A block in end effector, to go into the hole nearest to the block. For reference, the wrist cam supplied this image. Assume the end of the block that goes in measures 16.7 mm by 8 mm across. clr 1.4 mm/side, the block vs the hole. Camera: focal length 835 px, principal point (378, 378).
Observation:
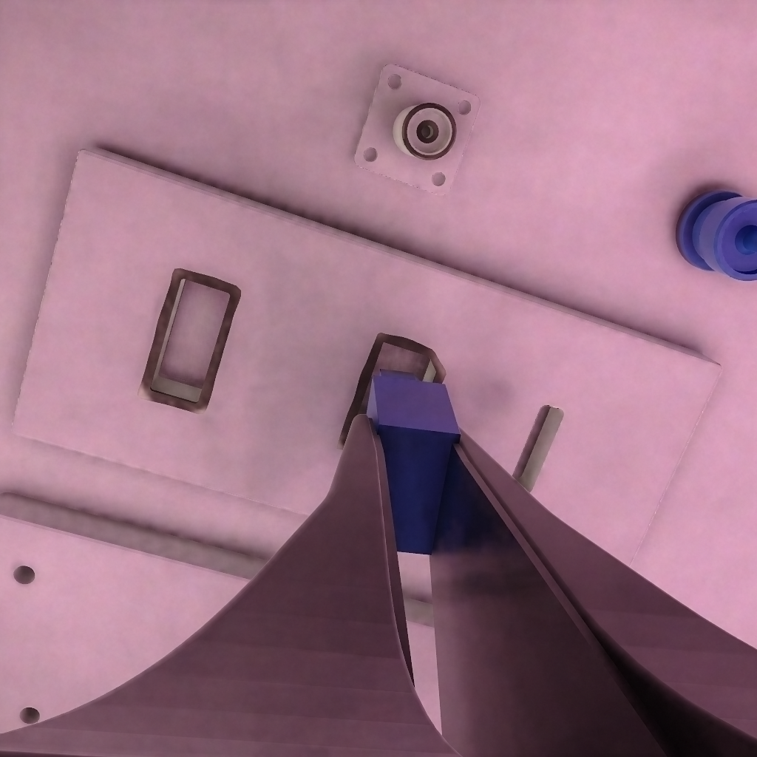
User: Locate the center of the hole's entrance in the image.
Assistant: (394, 402)
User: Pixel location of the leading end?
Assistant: (394, 414)
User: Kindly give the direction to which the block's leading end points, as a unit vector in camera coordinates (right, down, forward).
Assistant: [-0.05, -0.40, 0.92]
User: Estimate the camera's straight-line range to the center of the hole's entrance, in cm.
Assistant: 14.8 cm
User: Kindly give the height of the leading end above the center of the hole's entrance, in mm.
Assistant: 1.6
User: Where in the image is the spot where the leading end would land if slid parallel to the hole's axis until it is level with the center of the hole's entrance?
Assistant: (393, 411)
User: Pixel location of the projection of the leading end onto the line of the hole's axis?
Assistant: (394, 404)
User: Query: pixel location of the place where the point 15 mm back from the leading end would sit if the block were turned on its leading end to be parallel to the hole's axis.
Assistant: (404, 446)
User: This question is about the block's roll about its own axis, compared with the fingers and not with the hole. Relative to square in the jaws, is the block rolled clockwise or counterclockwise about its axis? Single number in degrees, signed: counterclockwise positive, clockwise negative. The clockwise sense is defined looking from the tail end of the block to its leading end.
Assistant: -1.0
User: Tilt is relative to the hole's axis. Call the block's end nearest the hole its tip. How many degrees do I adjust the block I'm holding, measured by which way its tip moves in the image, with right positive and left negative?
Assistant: -3.3°
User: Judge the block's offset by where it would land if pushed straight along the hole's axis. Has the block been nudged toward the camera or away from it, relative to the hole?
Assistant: Away from it
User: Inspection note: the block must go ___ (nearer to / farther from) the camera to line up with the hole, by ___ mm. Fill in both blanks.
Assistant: Nearer to, 1.8 mm
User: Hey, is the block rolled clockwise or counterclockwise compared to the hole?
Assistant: counterclockwise
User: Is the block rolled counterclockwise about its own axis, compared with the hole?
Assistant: yes
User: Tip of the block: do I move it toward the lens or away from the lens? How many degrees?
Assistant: Away from the lens, 5.8°
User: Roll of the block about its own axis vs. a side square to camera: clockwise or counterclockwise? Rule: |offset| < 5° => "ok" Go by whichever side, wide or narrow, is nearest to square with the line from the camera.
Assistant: clockwise
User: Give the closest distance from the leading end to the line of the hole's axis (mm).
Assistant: 1.8
